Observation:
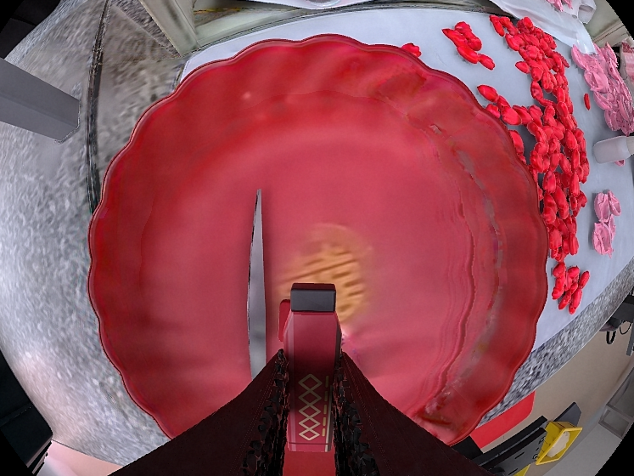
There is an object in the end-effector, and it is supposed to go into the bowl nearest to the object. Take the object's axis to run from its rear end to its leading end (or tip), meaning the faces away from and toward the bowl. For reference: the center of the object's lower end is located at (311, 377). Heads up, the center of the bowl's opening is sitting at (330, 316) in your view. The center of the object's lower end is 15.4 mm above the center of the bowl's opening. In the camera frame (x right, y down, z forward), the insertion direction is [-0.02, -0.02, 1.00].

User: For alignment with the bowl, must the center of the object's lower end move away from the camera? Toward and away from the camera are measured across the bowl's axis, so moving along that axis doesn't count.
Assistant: no
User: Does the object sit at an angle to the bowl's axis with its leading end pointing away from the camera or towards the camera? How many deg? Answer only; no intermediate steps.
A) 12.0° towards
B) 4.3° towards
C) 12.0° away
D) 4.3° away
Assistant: B
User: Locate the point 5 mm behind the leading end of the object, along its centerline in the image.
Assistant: (311, 385)
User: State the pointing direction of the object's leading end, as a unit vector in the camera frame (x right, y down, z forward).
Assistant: [0.00, -0.10, 1.00]
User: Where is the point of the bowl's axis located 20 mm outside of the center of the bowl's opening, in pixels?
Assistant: (334, 336)
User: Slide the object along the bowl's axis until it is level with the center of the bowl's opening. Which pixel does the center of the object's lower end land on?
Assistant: (311, 358)
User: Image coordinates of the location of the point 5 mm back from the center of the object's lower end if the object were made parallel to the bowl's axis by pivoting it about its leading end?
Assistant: (311, 385)
